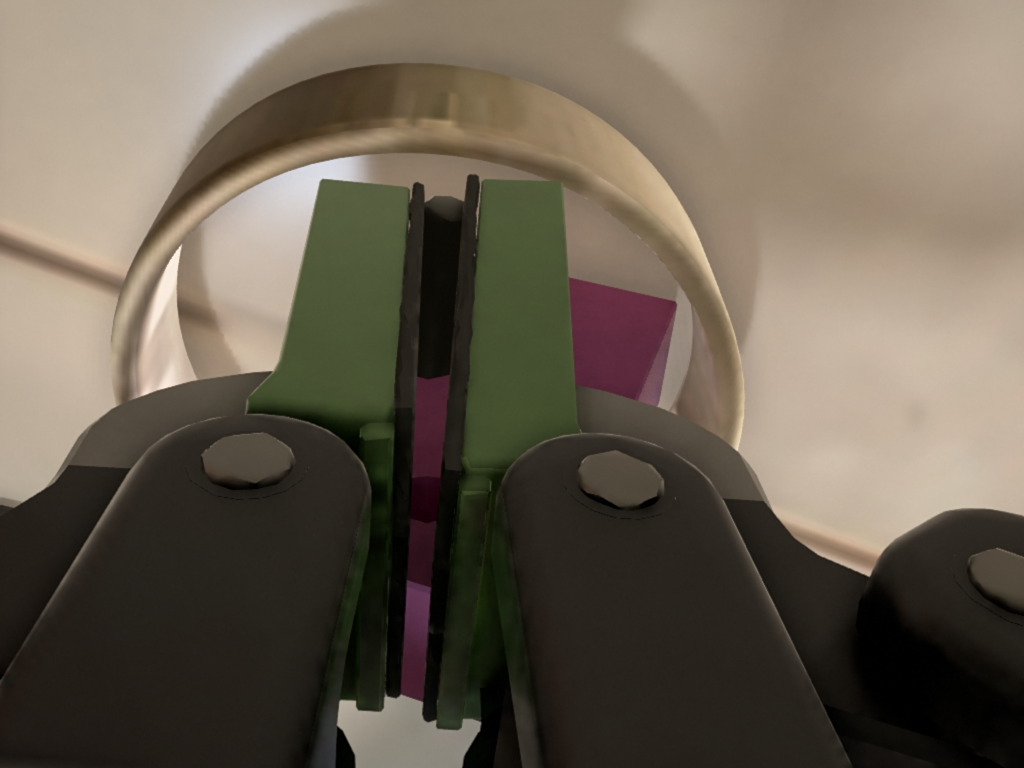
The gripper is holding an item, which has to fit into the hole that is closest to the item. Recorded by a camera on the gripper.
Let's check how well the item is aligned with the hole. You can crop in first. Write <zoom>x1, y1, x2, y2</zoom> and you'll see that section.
<zoom>200, 130, 690, 620</zoom>
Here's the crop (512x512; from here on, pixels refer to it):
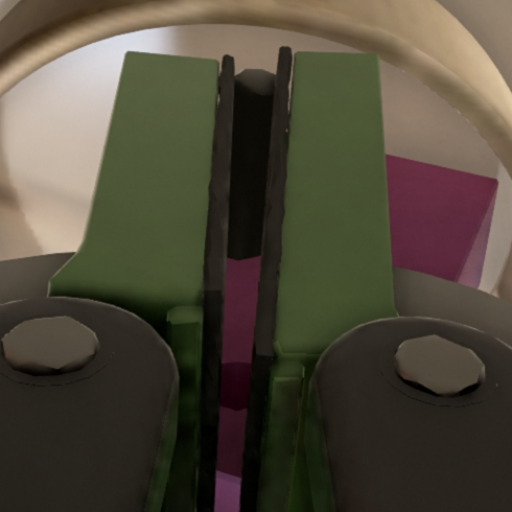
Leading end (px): [237, 243]
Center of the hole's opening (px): [237, 383]
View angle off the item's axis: 55°
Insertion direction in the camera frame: [-0.06, 0.80, 0.59]
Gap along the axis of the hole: 13.6 mm
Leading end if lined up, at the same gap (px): [238, 269]
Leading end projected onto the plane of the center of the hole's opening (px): [236, 356]
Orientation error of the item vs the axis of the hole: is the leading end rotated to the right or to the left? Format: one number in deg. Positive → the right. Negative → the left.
-6
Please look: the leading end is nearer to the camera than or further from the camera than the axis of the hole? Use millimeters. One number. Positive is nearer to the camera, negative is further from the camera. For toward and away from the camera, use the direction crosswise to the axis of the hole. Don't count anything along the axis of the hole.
-3.9
